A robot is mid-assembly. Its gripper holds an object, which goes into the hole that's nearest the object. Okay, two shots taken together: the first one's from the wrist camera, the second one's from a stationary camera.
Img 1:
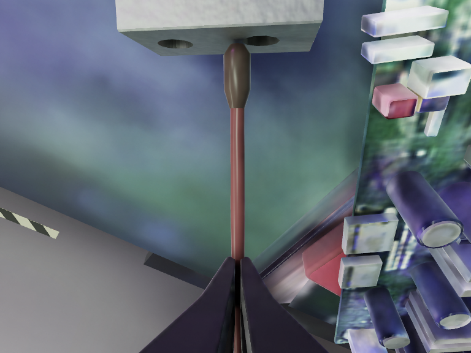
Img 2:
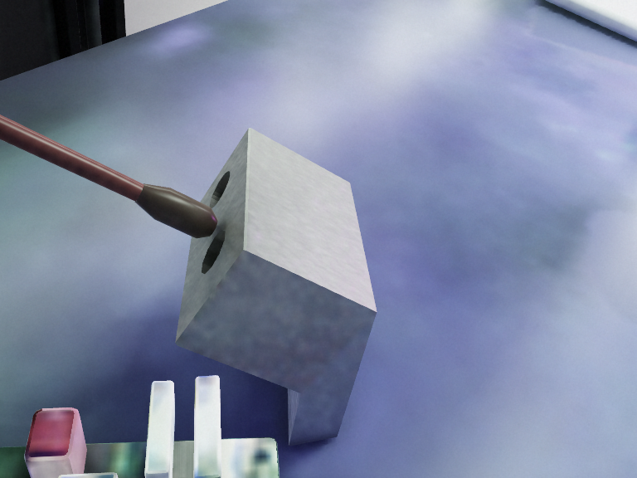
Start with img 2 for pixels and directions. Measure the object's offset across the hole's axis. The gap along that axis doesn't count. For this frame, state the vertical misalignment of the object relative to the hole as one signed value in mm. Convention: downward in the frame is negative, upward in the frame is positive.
+5.4 mm
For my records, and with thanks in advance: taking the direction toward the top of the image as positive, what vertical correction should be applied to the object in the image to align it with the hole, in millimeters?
-5.4 mm
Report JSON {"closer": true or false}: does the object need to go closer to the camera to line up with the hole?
{"closer": true}
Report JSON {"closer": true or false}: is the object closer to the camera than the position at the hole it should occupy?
{"closer": false}
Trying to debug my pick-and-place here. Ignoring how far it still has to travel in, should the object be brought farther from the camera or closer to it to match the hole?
Closer
